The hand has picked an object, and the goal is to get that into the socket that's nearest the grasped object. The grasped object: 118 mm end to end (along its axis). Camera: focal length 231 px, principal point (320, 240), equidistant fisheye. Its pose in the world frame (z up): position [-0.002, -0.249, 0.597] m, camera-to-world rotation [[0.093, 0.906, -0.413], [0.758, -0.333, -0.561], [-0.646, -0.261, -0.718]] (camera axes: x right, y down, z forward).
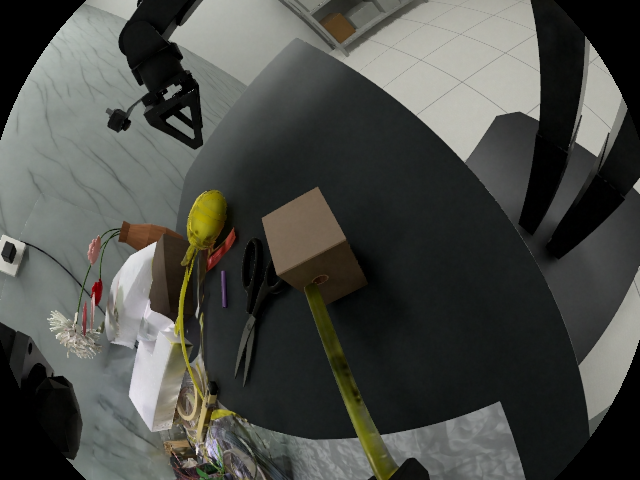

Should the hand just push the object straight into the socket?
No. Swing the object's back end 8° away from the camera, pivoting on its leading end. Shift the object 6 mm right and 2 mm away from the camera. Then guide it straight in.

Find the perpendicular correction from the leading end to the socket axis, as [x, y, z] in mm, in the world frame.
[-1.3, 3.9, -5.0]

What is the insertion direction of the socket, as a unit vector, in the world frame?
[-0.94, -0.33, 0.00]

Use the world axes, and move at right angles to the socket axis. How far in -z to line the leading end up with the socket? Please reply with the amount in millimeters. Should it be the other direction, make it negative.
5

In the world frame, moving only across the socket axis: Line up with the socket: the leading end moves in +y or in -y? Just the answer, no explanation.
+y

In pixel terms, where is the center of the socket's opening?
(320, 279)

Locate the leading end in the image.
(310, 285)

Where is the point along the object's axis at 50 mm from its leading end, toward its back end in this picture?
(344, 373)

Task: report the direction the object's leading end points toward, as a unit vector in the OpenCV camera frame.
[-0.31, -0.66, 0.68]

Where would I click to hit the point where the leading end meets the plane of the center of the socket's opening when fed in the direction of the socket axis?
(309, 282)
